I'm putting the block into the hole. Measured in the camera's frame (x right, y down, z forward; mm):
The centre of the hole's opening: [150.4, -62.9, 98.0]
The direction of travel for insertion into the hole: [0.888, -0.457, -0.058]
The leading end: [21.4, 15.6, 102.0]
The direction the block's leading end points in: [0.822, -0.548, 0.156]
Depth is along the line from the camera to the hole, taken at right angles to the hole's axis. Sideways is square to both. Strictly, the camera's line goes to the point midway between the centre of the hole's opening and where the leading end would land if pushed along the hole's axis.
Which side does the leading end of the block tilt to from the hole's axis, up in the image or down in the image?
Up

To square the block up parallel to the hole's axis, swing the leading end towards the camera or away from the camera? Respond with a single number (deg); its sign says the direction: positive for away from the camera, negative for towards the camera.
-11

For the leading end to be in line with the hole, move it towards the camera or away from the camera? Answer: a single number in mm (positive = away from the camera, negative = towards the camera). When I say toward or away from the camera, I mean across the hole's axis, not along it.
2.8

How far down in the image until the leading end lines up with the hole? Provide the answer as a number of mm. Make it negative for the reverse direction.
-11.3
